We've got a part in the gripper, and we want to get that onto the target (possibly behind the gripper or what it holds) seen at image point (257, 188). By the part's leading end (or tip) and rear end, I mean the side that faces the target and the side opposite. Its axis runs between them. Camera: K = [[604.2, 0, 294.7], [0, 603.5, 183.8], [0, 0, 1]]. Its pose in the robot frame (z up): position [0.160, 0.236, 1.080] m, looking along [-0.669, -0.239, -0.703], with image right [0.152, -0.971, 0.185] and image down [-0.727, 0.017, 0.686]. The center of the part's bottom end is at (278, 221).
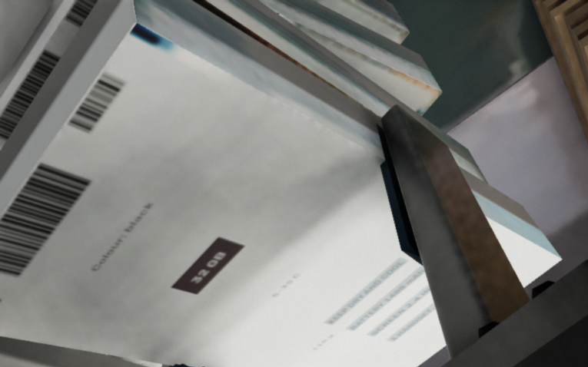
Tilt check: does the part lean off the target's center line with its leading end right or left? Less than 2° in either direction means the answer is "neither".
Left
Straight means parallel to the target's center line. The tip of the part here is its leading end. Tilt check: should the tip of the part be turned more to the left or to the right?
right
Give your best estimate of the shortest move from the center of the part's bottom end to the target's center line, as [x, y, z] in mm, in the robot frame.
[-5.9, 2.8, 0.0]
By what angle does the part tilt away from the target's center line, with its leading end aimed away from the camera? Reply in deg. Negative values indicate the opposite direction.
-1.0
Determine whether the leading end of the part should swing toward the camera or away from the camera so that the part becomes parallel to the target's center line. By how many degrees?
Away, 1.0°
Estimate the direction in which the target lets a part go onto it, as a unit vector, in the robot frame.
[0.00, 0.00, -1.00]
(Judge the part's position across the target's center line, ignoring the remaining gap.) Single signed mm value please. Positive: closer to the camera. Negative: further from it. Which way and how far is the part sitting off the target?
5.0
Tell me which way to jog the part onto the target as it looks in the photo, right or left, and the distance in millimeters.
Left, 4.3 millimeters
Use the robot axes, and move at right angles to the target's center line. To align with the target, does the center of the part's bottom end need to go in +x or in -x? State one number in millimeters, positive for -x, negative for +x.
5.9
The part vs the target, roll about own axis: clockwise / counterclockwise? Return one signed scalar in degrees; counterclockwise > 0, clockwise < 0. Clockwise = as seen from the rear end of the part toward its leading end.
0.2
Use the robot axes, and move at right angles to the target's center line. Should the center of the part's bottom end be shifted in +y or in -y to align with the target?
+y
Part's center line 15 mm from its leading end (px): (291, 259)
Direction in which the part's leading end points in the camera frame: [-0.27, -0.68, 0.68]
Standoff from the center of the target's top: 20.4 mm
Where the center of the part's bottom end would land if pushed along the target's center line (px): (268, 174)
